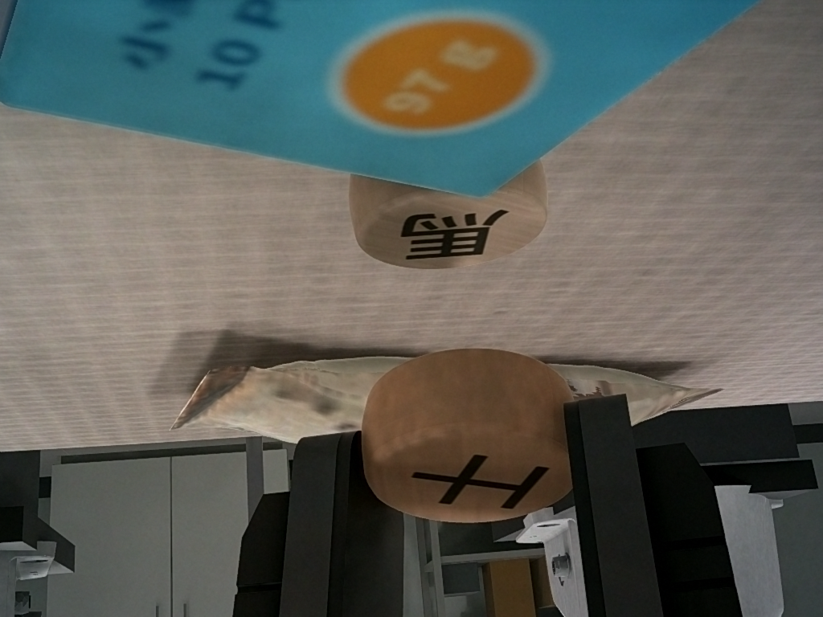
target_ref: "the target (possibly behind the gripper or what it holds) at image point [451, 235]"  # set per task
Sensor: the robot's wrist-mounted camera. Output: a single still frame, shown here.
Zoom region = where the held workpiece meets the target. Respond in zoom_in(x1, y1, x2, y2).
zoom_in(190, 70, 640, 520)
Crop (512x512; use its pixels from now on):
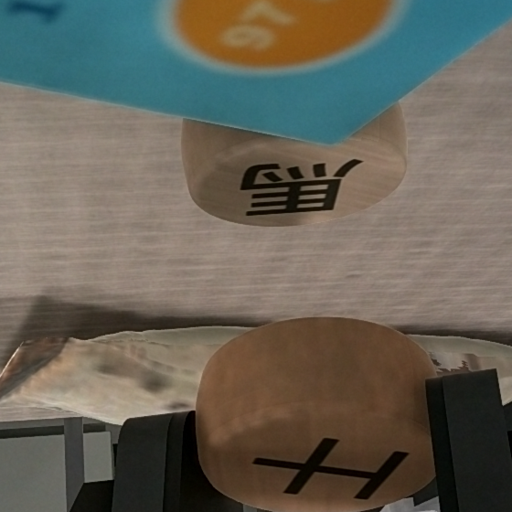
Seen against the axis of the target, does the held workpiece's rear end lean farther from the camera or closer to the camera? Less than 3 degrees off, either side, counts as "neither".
Closer
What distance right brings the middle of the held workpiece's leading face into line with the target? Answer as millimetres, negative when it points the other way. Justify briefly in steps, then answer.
Leading end at [317, 376], target at [298, 188]
Gap along the axis ≈ 21.5 mm
Pushed straight on, it lands at [296, 188]
Its miss has a component of 1.6 px left
Scale that way ≈ 9.03 px/mm
Offset = 1.6 / 9.03 = 0.2 mm
=> 0.2
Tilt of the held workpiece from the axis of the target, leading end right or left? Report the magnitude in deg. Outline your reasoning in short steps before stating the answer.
Leading end at [317, 376]
10 mm back along its center line: [321, 464]
If it were straight, that would be at [328, 472]
The difference has a component of 5.8 px left
At about 10.0 px/mm, that's 5.8 / 10.0 = 0.6 mm
Its rear end leans asin(0.6 / 10) = 3° that way, so its leading end points right
=> 3 degrees right
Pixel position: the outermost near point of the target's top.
[293, 139]
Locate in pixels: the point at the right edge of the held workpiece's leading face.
[436, 370]
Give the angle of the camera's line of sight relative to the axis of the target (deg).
67
